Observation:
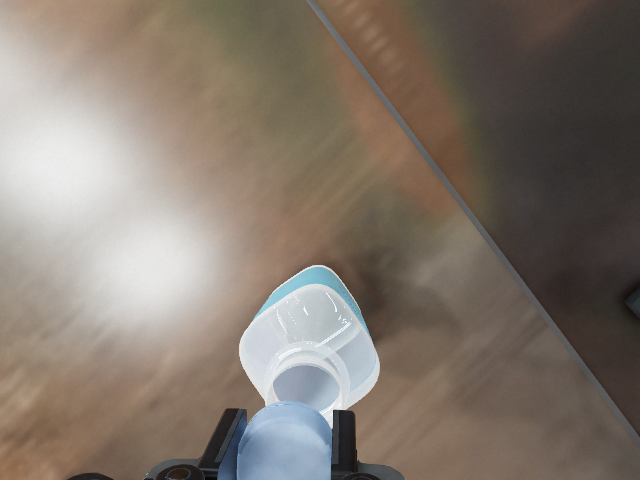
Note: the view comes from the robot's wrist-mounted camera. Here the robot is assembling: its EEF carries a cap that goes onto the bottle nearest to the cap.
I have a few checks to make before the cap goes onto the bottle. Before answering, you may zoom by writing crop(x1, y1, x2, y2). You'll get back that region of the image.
crop(170, 280, 370, 480)
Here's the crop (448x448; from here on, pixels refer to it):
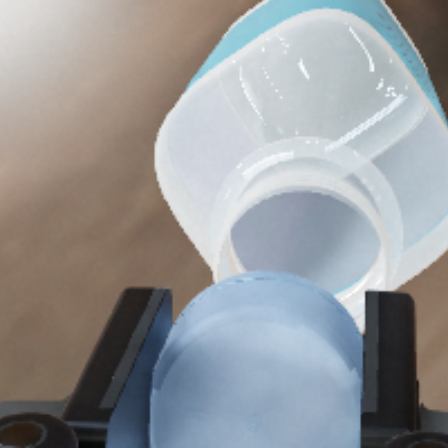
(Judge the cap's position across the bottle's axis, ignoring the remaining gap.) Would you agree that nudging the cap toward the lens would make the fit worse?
No
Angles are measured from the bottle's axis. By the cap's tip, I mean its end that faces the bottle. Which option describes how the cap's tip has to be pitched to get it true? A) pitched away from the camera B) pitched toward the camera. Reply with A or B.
B
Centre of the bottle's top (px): [301, 271]
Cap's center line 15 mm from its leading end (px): [255, 420]
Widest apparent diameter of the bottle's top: 178 px
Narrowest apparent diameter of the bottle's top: 172 px
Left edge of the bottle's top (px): [213, 259]
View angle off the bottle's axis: 22 deg
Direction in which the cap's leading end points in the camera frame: [0.03, 0.02, 1.00]
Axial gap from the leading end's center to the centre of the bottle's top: 4.1 mm
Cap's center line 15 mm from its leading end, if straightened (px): [257, 428]
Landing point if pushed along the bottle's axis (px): [268, 361]
